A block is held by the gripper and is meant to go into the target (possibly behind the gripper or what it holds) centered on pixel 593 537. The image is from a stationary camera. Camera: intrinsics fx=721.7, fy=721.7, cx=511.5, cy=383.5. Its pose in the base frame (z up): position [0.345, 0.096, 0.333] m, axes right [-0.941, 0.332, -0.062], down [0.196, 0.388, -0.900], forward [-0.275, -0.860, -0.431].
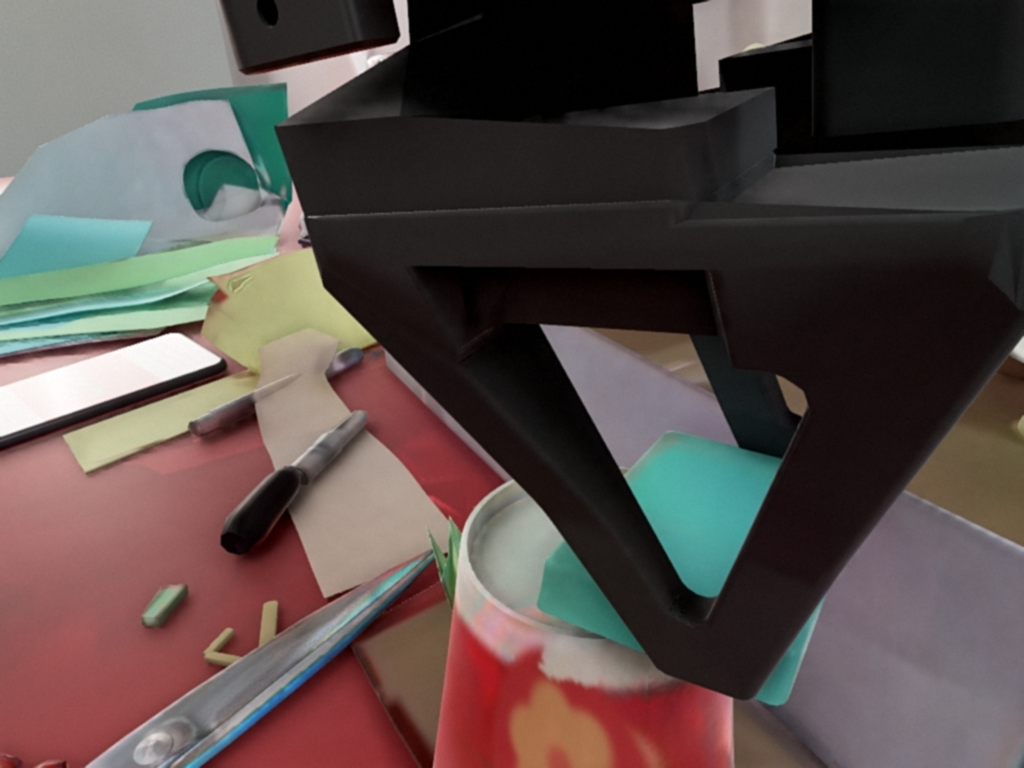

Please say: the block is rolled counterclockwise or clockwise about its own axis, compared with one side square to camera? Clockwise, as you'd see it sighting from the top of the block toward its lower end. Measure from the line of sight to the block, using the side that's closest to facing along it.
clockwise

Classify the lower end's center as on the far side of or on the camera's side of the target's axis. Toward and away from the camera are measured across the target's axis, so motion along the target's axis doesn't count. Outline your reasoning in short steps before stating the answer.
Lower end at [700, 564], target at [593, 537]
Gap along the axis ≈ 3.7 mm
Pushed straight in, it lands at [699, 581]
Its miss has a component of 37.0 px towards the camera
Scale that way ≈ 3.48 px/mm
Offset = 37.0 / 3.48 = 10.6 mm
So: camera's side

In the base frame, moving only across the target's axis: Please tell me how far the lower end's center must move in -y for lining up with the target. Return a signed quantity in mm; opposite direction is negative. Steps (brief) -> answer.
Move right ≈ -19.5 mm, along [-0.87, 0.49, 0.00]
Move away from the camera ≈ 10.6 mm, along [-0.49, -0.87, 0.00]
y: -19.5 × 0.49 + 10.6 × -0.87 = -18.8 mm
So: 18.8

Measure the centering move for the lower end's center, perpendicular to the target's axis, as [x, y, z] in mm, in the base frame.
[11.7, -18.9, 0.0]

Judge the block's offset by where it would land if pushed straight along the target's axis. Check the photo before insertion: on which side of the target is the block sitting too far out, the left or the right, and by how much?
The right, 19.5 mm

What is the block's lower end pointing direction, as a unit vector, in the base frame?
[-0.03, -0.02, -1.00]

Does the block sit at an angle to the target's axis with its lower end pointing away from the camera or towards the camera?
away

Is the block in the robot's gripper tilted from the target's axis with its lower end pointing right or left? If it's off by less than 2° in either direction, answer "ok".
ok

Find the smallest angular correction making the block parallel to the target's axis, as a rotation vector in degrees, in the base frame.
[1, -2, 0]

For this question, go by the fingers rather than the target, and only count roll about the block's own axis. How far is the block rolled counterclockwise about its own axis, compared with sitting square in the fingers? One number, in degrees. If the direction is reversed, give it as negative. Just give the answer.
0

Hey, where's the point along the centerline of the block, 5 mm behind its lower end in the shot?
[701, 542]

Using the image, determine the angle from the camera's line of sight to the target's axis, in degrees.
52

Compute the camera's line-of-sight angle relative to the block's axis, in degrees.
49

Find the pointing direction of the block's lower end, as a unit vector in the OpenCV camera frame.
[0.09, 0.89, 0.46]

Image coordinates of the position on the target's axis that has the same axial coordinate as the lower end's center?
[593, 521]

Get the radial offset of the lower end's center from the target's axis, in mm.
22.2
